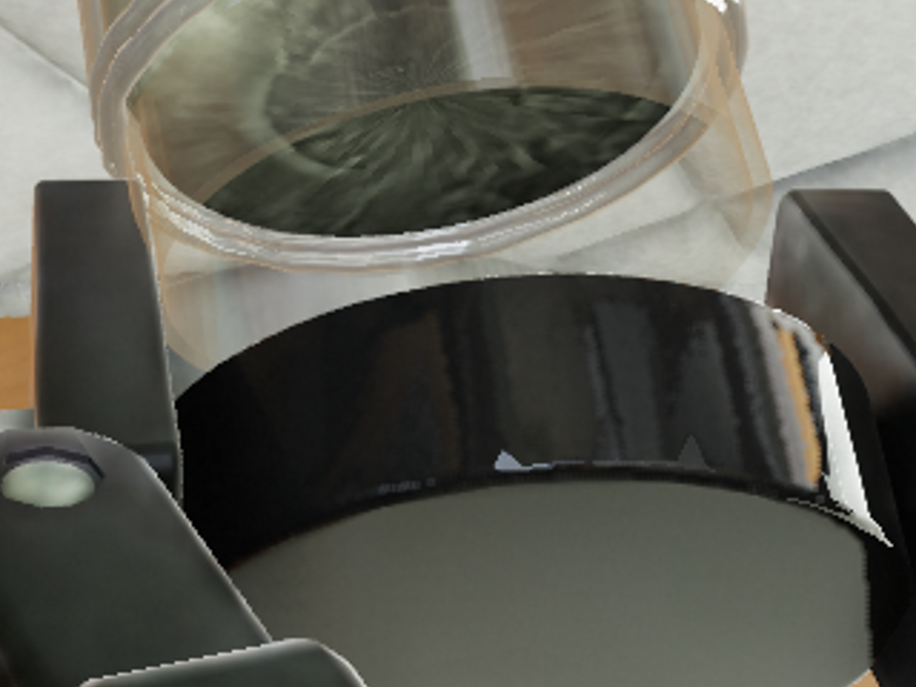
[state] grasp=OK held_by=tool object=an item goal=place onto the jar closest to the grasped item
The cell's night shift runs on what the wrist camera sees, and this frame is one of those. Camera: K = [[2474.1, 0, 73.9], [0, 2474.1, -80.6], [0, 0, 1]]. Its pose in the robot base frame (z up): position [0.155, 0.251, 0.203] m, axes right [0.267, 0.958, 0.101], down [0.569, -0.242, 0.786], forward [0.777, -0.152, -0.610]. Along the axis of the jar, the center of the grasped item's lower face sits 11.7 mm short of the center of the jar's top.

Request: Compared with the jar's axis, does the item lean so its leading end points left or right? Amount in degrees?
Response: 3.9° right
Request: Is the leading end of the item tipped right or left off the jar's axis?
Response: right
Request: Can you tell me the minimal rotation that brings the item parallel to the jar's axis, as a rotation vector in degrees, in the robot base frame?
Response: [-4, 3, 0]
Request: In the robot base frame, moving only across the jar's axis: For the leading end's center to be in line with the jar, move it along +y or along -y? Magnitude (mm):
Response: 0 mm
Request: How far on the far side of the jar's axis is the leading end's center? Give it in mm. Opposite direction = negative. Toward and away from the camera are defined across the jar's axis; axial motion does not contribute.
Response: 5
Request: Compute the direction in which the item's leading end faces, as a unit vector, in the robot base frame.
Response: [0.05, 0.07, -1.00]
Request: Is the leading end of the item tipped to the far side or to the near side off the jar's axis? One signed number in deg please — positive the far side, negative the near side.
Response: 2.8
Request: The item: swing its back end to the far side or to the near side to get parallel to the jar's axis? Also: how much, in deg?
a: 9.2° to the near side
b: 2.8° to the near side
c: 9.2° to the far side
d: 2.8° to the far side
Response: d
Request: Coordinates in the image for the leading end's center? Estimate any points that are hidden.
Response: (500, 461)
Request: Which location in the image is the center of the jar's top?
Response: (456, 256)
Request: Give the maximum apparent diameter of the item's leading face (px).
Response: 734
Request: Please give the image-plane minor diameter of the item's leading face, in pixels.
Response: 336
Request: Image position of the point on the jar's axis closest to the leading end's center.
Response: (494, 424)
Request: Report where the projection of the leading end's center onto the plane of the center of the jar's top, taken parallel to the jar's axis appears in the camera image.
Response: (463, 296)
